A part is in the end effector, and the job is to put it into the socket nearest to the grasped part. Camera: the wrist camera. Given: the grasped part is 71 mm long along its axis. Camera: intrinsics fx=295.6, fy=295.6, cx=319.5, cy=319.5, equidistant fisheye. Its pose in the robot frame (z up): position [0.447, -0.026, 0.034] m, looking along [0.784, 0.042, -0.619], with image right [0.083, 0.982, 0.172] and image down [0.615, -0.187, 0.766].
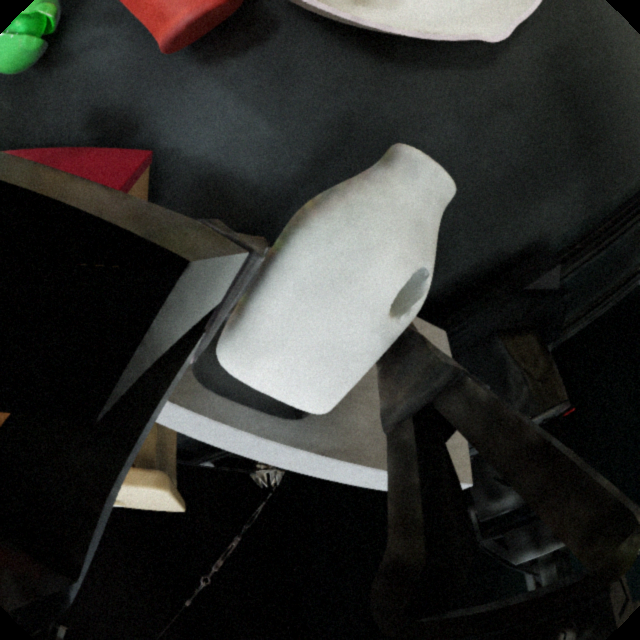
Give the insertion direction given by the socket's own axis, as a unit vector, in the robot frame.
[0.86, -0.51, 0.00]

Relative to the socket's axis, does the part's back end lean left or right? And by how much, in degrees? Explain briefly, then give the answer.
Leading end at [276, 367]
50 mm back along its center line: [377, 229]
If it were straight, that would be at [358, 235]
The difference has a component of 18.0 px right
At about 4.42 px/mm, that's 18.0 / 4.42 = 4.1 mm
Its back end leans asin(4.1 / 50) = 5° that way, so its leading end points left
Answer: Right, 5 deg

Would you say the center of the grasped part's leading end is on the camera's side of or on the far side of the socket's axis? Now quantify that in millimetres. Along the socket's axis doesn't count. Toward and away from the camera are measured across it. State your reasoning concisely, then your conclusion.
Leading end at [276, 367], socket at [260, 363]
Gap along the axis ≈ 7.8 mm
Pushed straight in, it lands at [268, 379]
Its miss has a component of 9.8 px towards the camera
Scale that way ≈ 2.45 px/mm
Offset = 9.8 / 2.45 = 4.0 mm
Answer: Camera's side, 4.0 mm

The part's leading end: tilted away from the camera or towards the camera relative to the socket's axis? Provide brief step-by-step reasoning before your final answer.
If it were straight, the part would be seen about 37° from end-on
It's seen about 57° from end-on
Its back end leans 57 - 37 = 20° away from the camera, so its leading end points towards the camera
Answer: Towards

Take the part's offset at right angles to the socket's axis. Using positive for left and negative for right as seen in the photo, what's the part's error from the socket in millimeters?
-4.8 mm

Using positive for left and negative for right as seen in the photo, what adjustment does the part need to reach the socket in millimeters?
+4.8 mm

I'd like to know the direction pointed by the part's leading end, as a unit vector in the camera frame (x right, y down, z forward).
[-0.56, 0.75, 0.36]

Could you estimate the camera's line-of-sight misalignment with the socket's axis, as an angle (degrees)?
36 deg

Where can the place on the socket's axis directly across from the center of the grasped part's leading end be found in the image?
[267, 350]
